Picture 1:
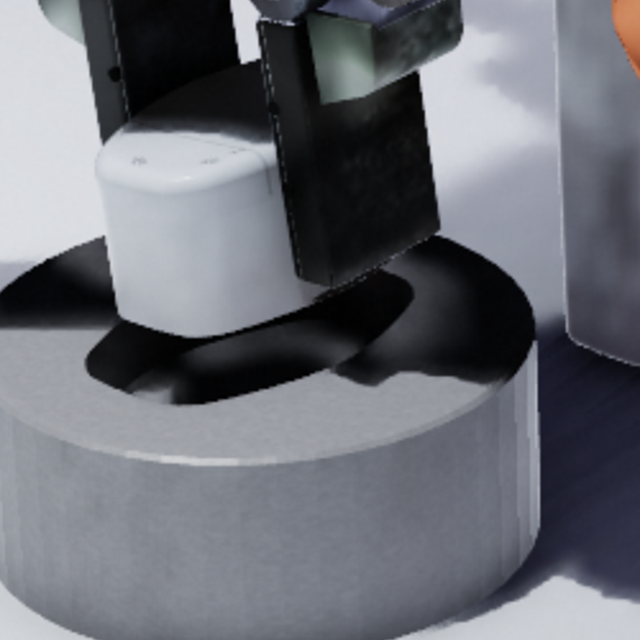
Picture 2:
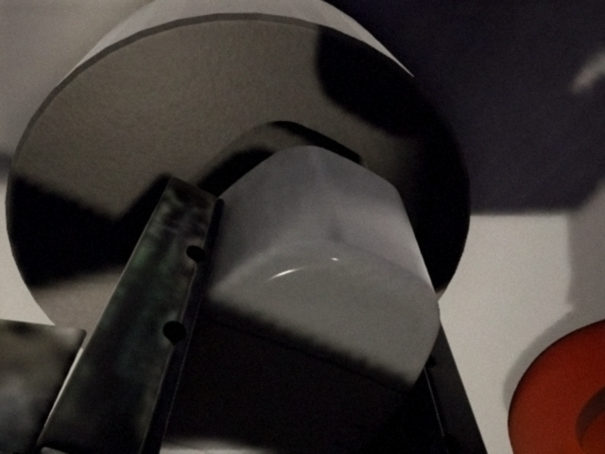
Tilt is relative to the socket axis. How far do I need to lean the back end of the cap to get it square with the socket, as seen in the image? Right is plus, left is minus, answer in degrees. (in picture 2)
5°

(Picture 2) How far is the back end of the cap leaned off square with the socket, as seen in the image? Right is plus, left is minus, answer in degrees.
-5°

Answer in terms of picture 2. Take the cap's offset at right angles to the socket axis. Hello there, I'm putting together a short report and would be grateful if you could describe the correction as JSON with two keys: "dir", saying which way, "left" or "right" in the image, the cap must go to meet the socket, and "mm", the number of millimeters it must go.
{"dir": "left", "mm": 3.2}

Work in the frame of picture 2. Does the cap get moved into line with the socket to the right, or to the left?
left

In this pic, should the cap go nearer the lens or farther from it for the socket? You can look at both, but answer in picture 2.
Farther
